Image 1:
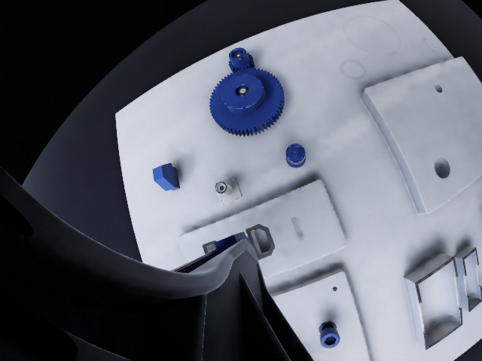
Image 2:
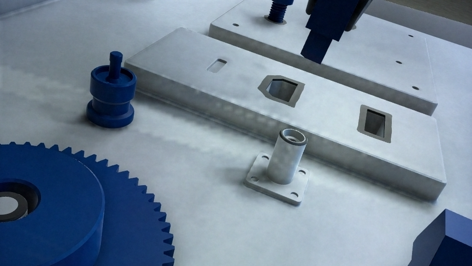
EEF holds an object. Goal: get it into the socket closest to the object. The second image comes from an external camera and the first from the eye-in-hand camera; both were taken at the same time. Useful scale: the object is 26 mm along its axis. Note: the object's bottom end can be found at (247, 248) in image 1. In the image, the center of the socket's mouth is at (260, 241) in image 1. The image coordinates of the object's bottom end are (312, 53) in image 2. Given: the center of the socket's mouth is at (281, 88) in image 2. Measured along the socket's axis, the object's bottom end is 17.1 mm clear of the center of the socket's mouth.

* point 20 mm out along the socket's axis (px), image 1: (255, 244)
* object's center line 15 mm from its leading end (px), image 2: (330, 14)
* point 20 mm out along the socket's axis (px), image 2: (297, 40)
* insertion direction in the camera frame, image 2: [-0.24, 0.82, 0.52]
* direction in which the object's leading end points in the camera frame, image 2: [-0.32, 0.79, 0.52]
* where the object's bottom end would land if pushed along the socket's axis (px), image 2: (298, 93)
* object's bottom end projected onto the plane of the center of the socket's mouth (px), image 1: (252, 245)
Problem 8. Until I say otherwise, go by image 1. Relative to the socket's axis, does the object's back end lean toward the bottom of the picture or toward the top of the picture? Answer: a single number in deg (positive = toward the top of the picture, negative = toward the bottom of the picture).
-3
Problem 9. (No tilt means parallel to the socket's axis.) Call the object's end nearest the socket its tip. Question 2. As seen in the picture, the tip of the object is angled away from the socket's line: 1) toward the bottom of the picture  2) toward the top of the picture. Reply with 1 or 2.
2
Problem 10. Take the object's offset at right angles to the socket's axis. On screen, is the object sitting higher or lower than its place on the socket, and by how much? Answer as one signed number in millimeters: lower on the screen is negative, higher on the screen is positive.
-3.1 mm
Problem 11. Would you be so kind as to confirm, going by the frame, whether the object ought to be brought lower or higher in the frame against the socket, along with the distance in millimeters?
Higher, 3.1 mm
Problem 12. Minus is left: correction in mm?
5.8 mm
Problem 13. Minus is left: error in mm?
-5.8 mm
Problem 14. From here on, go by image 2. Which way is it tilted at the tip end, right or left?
left
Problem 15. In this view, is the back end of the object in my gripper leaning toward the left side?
No
